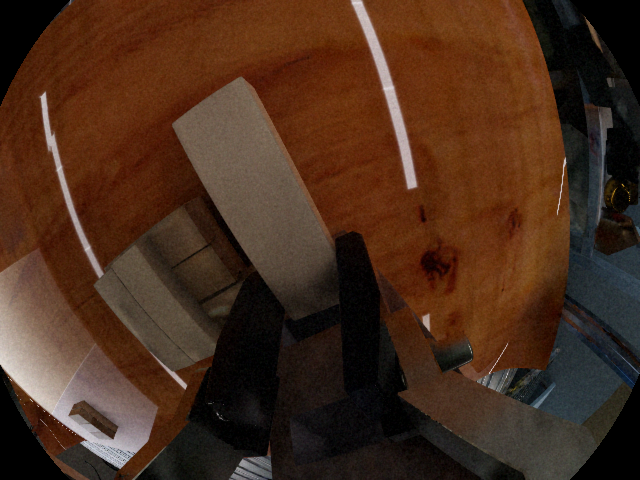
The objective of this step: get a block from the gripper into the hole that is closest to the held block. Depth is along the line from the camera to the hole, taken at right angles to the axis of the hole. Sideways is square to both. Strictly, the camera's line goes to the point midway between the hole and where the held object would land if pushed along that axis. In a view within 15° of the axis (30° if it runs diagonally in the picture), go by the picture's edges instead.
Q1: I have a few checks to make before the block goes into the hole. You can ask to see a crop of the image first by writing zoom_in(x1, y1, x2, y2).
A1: zoom_in(130, 20, 500, 390)
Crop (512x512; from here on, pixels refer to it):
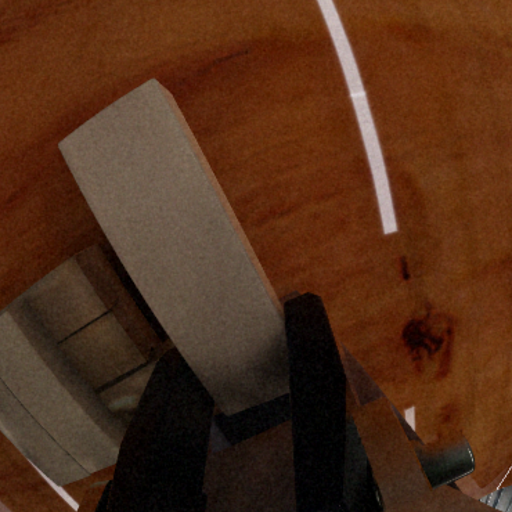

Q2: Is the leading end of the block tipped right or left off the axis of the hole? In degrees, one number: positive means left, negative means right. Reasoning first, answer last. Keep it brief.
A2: Leading end at [267, 384]
50 mm back along its center line: [166, 211]
If it were straight, that would be at [169, 209]
The difference has a component of 3.2 px left
At about 4.66 px/mm, that's 3.2 / 4.66 = 0.7 mm
Its back end leans asin(0.7 / 50) = 1° that way, so its leading end points right
Answer: -1

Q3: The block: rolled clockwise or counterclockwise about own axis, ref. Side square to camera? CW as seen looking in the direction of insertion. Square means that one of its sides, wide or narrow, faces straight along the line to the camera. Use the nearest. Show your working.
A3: Across its leading end, its midline runs from [227, 399] to [309, 366]
Square to the camera, that would run from [228, 406] to [305, 360]
So it's rolled about 16° clockwise
Answer: Clockwise

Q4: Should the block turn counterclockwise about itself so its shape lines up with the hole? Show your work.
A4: Across its leading end, its midline runs from [227, 399] to [309, 366]
Matched to the hole, that would run from [227, 403] to [307, 363]
So it's rolled about 8° clockwise
Answer: Yes
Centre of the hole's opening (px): [250, 417]
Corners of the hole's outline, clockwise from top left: [210, 417], [284, 382], [297, 415], [212, 453]
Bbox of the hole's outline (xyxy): [210, 382, 297, 453]
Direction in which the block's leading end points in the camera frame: [0.43, 0.82, 0.38]
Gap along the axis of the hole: 8.2 mm
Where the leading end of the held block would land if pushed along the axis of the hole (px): [279, 404]
